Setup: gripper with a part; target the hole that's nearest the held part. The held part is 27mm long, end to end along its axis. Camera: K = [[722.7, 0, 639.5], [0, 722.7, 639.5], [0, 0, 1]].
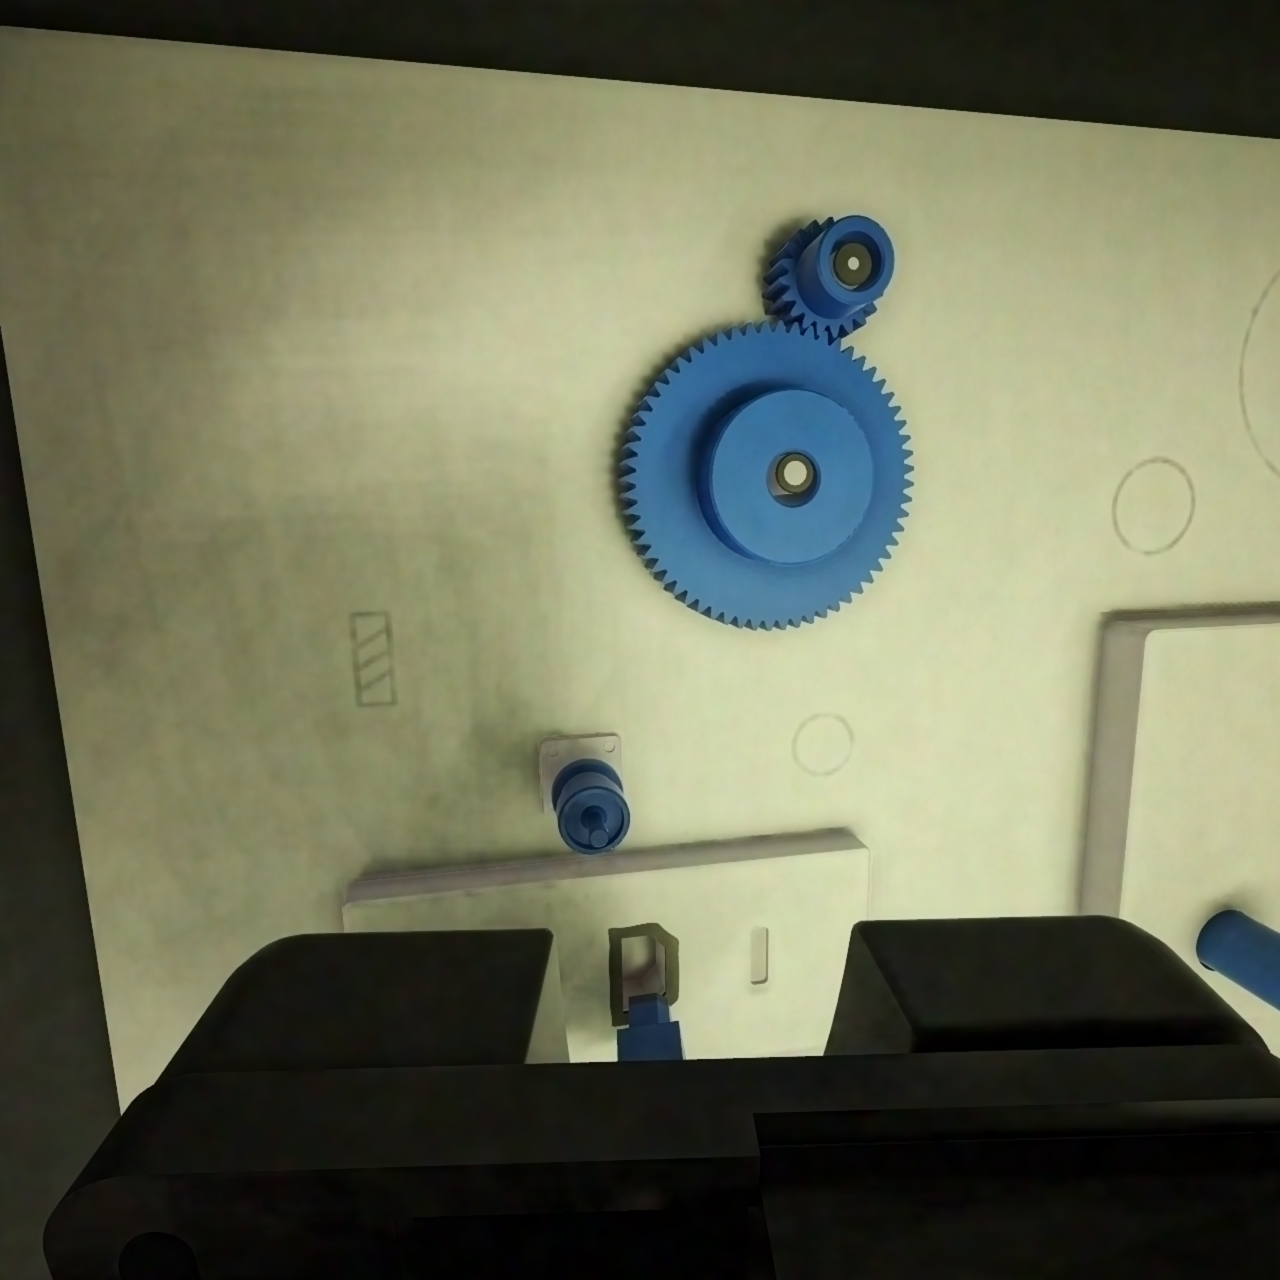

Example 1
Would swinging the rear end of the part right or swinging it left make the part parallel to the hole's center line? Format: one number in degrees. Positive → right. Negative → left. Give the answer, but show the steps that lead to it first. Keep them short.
Leading end at (654, 1024)
10 mm back along its center line: (656, 1065)
If it were straight, that would be at (664, 1058)
The difference has a component of 9.3 px left
At about 5.08 px/mm, that's 9.3 / 5.08 = 1.8 mm
Its rear end leans asin(1.8 / 10) = 10° that way, so its leading end points right
Answer: 10
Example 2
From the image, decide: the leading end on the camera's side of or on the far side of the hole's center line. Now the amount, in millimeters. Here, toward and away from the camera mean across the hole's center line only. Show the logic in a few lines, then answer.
Leading end at (654, 1024), hole at (644, 974)
Gap along the axis ≈ 9.4 mm
Pushed straight in, it lands at (645, 996)
Its miss has a component of 21.9 px away from the camera
Scale that way ≈ 3.96 px/mm
Offset = 21.9 / 3.96 = 5.5 mm
Answer: 5.5 mm to the far side
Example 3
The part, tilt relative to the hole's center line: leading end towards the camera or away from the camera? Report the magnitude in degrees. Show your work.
Leading end at (654, 1024)
10 mm back along its center line: (656, 1065)
If it were straight, that would be at (664, 1058)
The difference has a component of 4.1 px away from the camera
At about 4.35 px/mm, that's 4.1 / 4.35 = 0.9 mm
Its rear end leans asin(0.9 / 10) = 5° that way, so its leading end points towards the camera
Answer: 5 deg towards
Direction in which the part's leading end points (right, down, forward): [-0.03, -0.29, 0.96]
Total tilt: 12 deg
